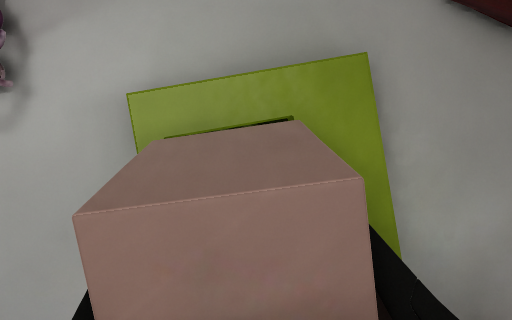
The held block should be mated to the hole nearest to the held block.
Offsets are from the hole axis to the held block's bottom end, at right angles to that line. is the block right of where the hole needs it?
no
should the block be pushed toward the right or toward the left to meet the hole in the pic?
toward the right
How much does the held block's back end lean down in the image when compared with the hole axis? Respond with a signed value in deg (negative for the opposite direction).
8.8
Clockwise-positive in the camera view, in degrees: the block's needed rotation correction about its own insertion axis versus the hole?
-1.8°
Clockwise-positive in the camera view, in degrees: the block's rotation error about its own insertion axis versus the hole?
1.8°
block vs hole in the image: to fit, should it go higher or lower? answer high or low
high
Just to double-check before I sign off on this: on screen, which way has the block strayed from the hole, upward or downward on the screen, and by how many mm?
Downward, 1.5 mm
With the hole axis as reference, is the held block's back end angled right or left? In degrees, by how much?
0.9° right
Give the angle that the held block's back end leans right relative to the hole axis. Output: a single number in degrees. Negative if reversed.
0.9
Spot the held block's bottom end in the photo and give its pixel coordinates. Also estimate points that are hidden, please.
[236, 200]
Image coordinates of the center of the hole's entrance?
[240, 189]
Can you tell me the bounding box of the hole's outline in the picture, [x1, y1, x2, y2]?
[163, 114, 315, 264]
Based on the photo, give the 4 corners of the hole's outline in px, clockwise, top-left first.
[163, 137], [293, 114], [315, 240], [186, 264]
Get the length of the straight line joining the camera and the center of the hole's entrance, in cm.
24.1 cm
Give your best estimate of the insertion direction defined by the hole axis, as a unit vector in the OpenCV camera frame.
[-0.03, -0.03, 1.00]
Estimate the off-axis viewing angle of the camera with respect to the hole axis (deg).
5.2
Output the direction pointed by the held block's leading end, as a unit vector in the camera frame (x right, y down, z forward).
[-0.04, -0.18, 0.98]
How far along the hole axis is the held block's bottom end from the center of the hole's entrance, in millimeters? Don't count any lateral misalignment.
Can't tell exactly from nearly end-on: about 9 to 34 mm. A side view would settle it.
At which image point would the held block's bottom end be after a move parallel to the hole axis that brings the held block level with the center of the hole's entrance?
[237, 192]
